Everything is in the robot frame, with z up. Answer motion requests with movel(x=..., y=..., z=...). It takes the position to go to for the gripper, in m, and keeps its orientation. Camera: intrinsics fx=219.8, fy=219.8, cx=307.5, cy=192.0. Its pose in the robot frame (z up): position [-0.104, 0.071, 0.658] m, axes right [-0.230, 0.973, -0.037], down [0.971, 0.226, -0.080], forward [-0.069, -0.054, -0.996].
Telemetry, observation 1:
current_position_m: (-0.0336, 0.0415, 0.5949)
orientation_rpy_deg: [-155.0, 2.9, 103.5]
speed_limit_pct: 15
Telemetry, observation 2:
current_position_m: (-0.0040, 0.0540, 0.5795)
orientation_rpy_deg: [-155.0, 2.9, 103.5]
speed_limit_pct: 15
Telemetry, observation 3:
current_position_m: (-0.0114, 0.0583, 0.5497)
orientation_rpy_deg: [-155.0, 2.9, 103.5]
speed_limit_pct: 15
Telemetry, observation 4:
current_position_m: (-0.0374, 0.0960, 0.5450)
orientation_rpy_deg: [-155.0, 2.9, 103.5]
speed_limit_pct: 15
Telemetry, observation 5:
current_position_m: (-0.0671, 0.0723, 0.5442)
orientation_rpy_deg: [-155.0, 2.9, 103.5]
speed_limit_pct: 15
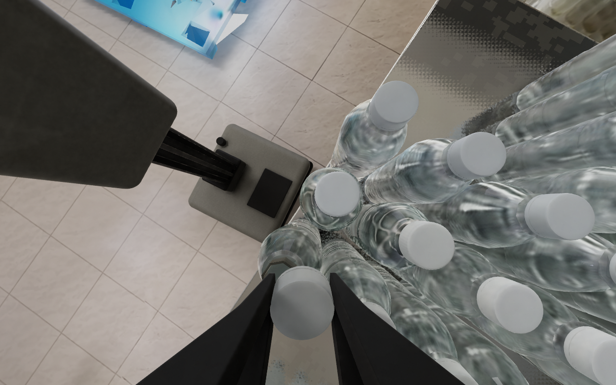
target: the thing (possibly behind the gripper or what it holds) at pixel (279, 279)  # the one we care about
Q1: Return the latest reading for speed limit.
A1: 15%
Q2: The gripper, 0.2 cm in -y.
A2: movel(x=-0.0671, y=0.0703, z=0.5442)
